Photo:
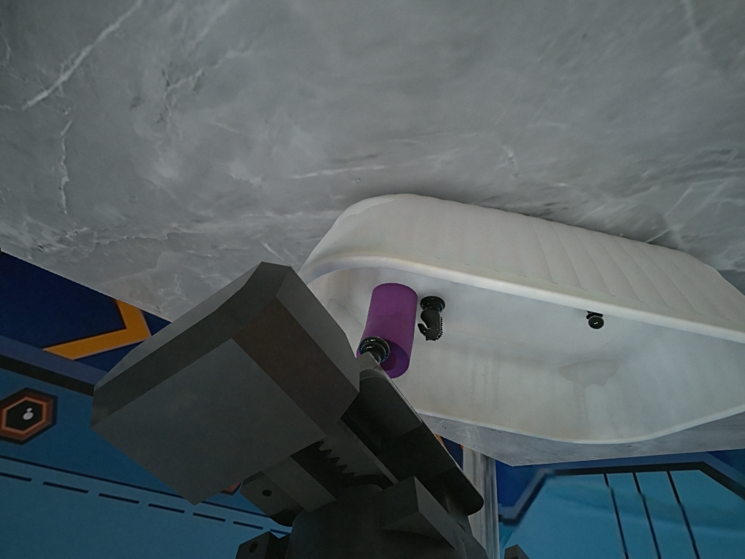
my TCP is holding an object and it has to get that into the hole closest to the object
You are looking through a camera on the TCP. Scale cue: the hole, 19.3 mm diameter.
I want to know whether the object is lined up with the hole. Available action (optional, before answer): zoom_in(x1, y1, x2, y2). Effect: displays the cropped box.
zoom_in(320, 280, 430, 390)
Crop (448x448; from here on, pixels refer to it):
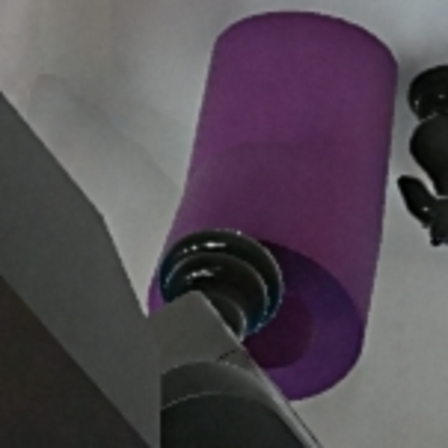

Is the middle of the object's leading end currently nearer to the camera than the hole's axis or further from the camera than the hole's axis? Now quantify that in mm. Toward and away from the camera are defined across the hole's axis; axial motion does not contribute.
Nearer, 12.4 mm

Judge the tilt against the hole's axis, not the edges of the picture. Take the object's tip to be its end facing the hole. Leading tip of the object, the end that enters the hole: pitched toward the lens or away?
Away

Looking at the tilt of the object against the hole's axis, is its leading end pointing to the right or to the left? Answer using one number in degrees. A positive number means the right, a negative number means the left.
-2

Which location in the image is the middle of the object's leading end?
(221,275)

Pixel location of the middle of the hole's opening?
(253,323)

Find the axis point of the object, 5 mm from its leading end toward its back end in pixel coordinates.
(216,297)

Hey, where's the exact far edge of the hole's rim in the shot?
(240,365)

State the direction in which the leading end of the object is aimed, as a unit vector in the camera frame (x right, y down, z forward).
[0.16, -0.46, 0.87]

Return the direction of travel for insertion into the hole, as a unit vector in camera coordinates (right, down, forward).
[0.21, -0.50, 0.84]

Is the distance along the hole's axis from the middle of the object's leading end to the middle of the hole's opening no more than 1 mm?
No

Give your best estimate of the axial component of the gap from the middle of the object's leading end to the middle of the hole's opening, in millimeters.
5.2 mm

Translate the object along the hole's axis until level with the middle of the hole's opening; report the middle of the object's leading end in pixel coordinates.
(228,253)

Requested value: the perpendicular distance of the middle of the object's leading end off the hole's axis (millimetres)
14.0 mm
